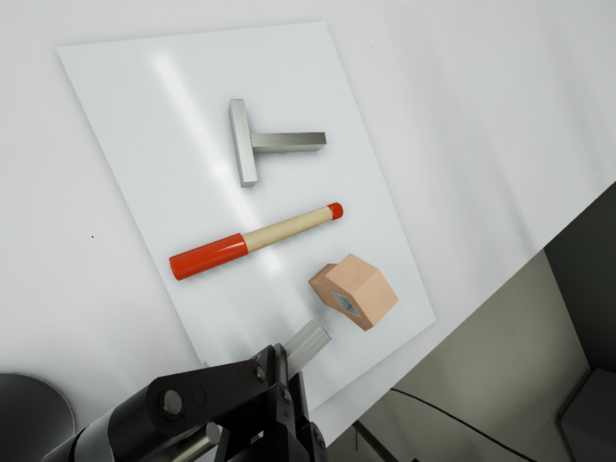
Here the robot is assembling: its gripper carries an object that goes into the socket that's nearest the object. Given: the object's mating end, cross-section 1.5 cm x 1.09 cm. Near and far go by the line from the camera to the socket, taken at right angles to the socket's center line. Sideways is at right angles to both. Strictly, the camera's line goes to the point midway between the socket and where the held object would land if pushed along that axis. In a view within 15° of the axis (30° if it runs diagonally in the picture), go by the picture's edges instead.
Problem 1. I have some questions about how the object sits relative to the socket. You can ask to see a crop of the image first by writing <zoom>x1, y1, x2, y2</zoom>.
<zoom>250, 260, 380, 390</zoom>
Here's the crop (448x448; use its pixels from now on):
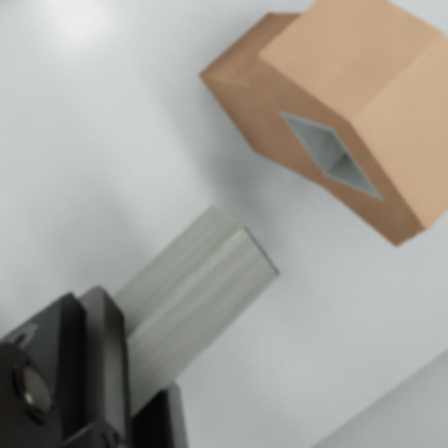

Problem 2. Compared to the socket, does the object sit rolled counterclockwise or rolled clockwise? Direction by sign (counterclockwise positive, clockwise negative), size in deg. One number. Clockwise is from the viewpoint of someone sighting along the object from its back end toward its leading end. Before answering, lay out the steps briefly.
Across its leading end, its midline runs from x=228, y=214 to x=262, y=260
Matched to the socket, that would run from x=228, y=214 to x=262, y=260
So it's rolled about 0°
Answer: 0

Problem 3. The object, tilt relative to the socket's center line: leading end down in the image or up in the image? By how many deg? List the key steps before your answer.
Leading end at x=245, y=237
20 mm back along its center line: x=158, y=320
If it were straight, that would be at x=159, y=321
The difference has a component of 1.3 px up in the image
At about 6.22 px/mm, that's 1.3 / 6.22 = 0.2 mm
Its back end leans asin(0.2 / 20) = 1° that way, so its leading end points down in the image
Answer: 1 degree down

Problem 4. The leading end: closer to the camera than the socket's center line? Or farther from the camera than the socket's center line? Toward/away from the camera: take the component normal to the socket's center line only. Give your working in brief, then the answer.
Leading end at x=245, y=237, socket at x=328, y=153
Gap along the axis ≈ 22.6 mm
Pushed straight in, it lands at x=334, y=150
Its miss has a component of 6.6 px closer to the camera
Scale that way ≈ 1.42 px/mm
Offset = 6.6 / 1.42 = 4.6 mm
Answer: closer

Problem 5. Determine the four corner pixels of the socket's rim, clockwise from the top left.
x=284, y=115, x=331, y=131, x=376, y=194, x=325, y=172

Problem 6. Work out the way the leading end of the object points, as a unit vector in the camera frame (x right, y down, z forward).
[0.75, -0.58, 0.32]

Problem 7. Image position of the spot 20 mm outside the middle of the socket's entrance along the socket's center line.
x=251, y=228
